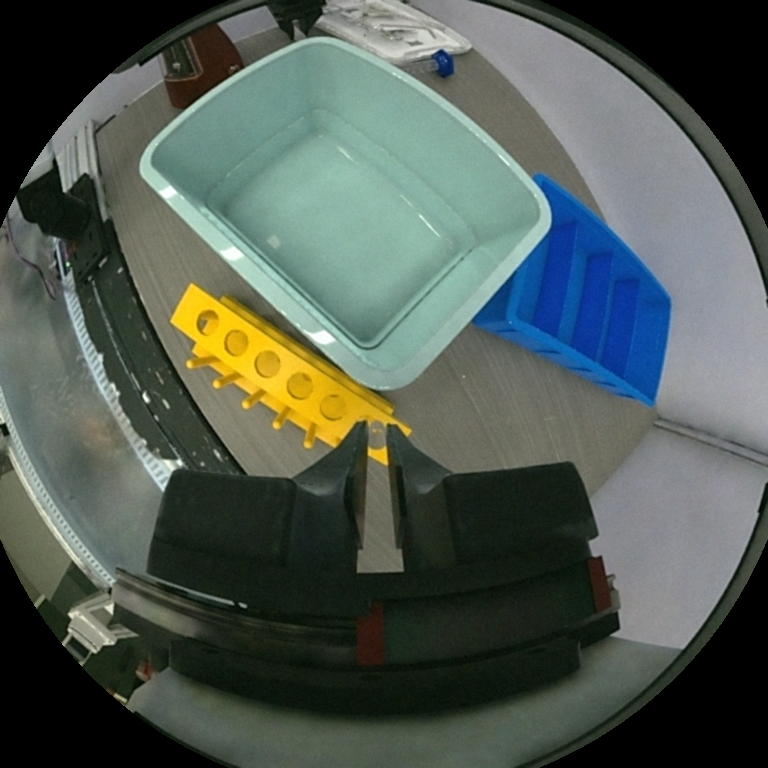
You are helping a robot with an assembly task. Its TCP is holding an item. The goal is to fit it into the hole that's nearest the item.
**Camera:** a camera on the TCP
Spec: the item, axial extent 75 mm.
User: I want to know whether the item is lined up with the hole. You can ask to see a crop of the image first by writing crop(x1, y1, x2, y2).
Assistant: crop(310, 380, 410, 480)
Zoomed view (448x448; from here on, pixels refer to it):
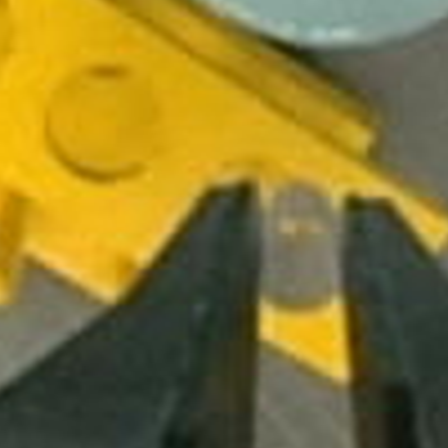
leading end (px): [300, 211]
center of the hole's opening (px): [251, 216]
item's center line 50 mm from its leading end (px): [299, 241]
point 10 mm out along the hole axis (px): [257, 233]
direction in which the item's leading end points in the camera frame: [-0.02, 0.07, 1.00]
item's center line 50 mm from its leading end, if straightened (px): [351, 322]
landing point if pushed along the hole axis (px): [289, 186]
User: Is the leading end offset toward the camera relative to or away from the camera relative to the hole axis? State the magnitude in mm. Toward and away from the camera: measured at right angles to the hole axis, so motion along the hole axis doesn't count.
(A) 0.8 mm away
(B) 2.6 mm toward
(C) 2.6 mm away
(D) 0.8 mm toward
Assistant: B
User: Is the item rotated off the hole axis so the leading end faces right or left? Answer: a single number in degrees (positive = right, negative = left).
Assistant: 3
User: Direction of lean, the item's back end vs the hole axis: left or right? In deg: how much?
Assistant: left, 3°
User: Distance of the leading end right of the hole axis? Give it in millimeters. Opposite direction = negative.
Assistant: 8.4
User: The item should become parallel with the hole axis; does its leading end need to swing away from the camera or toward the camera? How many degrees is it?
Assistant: toward, 15°
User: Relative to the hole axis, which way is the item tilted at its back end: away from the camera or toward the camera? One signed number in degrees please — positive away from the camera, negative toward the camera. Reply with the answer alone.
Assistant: -15
